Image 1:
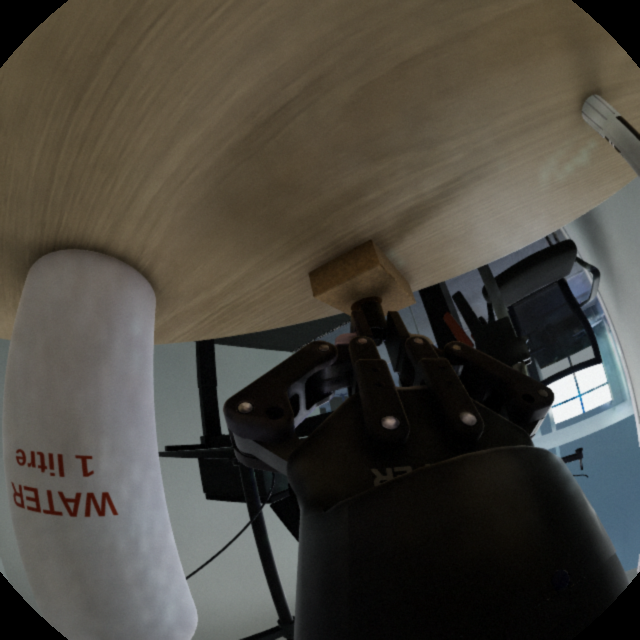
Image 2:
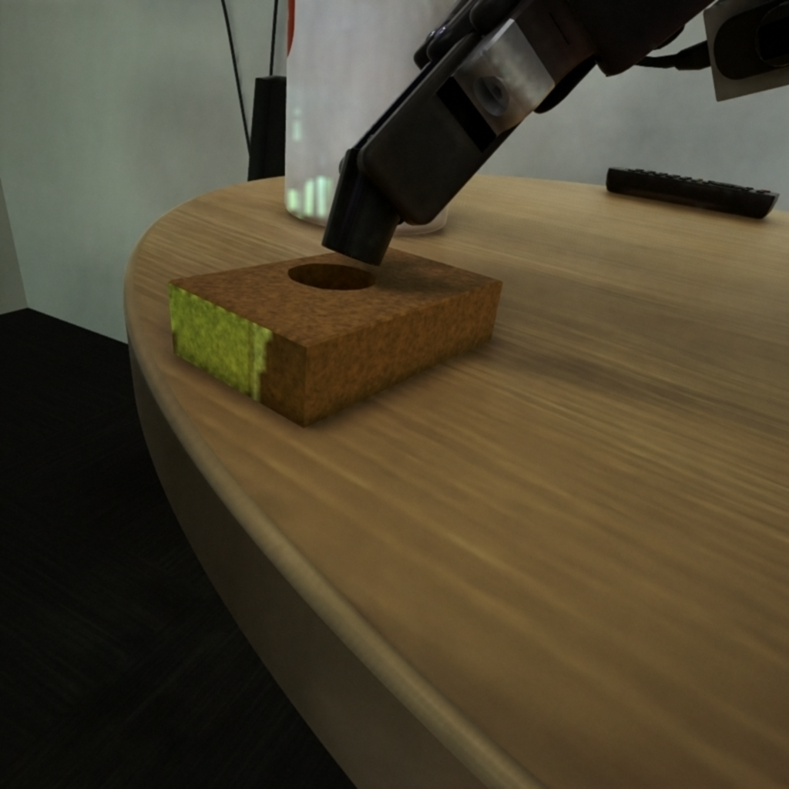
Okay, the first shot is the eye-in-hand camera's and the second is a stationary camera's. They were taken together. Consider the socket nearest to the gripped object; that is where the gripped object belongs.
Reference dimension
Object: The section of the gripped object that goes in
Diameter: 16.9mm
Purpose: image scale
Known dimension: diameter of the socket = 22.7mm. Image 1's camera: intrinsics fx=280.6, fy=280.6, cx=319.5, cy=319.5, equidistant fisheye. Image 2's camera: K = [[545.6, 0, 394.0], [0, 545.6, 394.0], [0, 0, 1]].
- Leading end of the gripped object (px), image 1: [370, 308]
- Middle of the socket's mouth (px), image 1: [366, 304]
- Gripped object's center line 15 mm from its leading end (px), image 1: [373, 325]
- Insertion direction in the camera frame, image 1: [-0.19, -0.90, 0.39]
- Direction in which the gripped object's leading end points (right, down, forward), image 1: [0.01, -0.75, 0.66]
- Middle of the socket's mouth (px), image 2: [332, 276]
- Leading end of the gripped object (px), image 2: [350, 256]
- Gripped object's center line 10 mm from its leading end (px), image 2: [363, 217]
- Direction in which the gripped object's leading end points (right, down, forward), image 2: [-0.34, 0.92, 0.18]
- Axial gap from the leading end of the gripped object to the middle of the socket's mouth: 5.3 mm
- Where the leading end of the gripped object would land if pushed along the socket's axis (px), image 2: [348, 277]
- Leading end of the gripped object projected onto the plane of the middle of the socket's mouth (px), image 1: [368, 301]
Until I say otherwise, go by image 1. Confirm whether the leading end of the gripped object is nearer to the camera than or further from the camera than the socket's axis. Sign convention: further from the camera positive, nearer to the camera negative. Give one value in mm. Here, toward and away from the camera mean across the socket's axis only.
-3.7
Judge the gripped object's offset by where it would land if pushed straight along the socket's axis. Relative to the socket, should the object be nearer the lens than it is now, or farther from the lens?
Farther
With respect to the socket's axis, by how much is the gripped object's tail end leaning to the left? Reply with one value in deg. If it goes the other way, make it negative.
5.9
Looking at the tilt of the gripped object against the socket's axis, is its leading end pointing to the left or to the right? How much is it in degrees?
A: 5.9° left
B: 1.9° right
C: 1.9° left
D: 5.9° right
D
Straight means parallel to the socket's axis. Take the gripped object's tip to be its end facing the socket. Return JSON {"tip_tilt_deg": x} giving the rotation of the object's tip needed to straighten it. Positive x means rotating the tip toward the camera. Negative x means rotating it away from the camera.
{"tip_tilt_deg": 20.7}
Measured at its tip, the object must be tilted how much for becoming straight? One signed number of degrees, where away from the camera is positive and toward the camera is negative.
-20.7°
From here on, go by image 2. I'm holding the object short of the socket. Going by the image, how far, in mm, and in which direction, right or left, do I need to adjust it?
4.1 mm, left
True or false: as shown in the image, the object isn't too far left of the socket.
True
